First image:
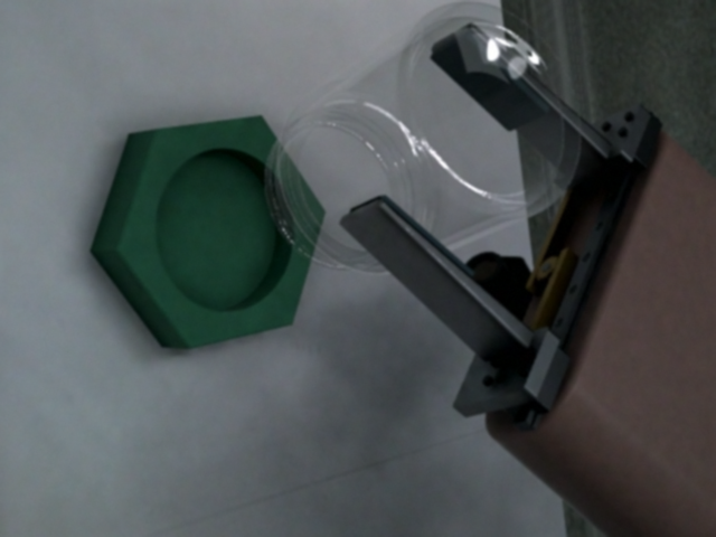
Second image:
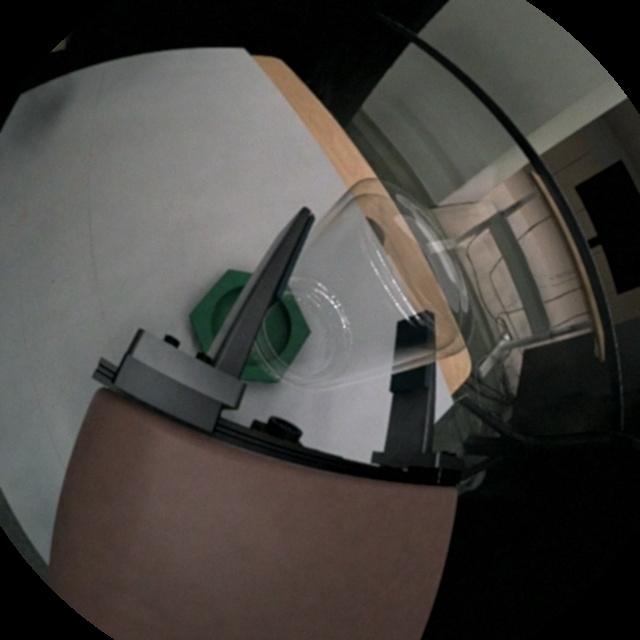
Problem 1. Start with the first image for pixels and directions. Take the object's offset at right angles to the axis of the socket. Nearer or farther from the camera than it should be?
farther
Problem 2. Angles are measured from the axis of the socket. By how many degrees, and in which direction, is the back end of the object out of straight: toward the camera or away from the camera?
2.4°, toward the camera
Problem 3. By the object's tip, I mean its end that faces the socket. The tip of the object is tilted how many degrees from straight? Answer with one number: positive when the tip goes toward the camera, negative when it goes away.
-2.4°
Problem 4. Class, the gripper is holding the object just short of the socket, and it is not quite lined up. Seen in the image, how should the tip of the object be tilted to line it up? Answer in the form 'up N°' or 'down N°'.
up 14.3°
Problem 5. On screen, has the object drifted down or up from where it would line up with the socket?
Up
